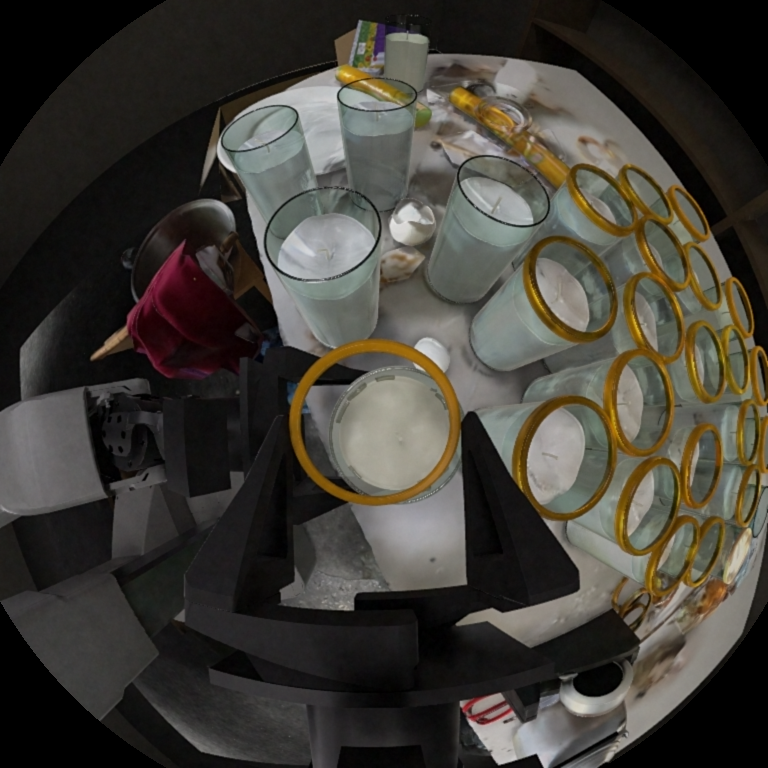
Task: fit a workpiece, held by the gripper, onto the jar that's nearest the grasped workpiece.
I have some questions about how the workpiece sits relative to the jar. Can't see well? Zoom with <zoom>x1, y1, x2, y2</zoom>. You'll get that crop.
<zoom>170, 250, 520, 600</zoom>
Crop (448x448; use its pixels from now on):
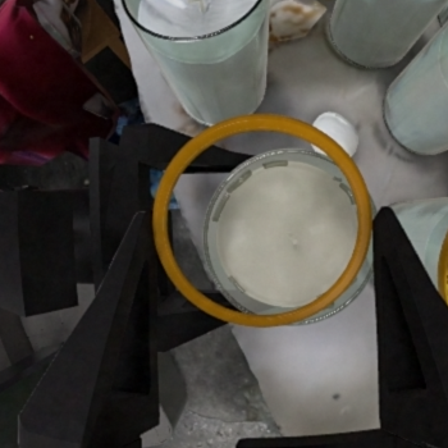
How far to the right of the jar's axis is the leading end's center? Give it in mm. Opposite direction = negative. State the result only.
-11.4
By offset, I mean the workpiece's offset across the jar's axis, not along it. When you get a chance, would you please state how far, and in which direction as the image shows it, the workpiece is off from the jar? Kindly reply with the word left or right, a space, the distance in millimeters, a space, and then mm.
left 11.4 mm
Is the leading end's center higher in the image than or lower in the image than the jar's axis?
Higher
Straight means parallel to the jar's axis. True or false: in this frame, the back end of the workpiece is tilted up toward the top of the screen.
False
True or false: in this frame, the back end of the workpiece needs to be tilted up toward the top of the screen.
True
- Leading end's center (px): [262, 222]
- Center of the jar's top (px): [293, 238]
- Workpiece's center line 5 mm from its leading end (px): [262, 226]
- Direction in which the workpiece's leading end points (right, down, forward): [-0.03, -0.12, 0.99]
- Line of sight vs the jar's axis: 5 degrees
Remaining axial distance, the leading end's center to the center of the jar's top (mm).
Hard to tell when looking along the axis: about 7 to 23 mm. A side view would settle it.
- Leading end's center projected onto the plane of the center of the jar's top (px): [263, 222]
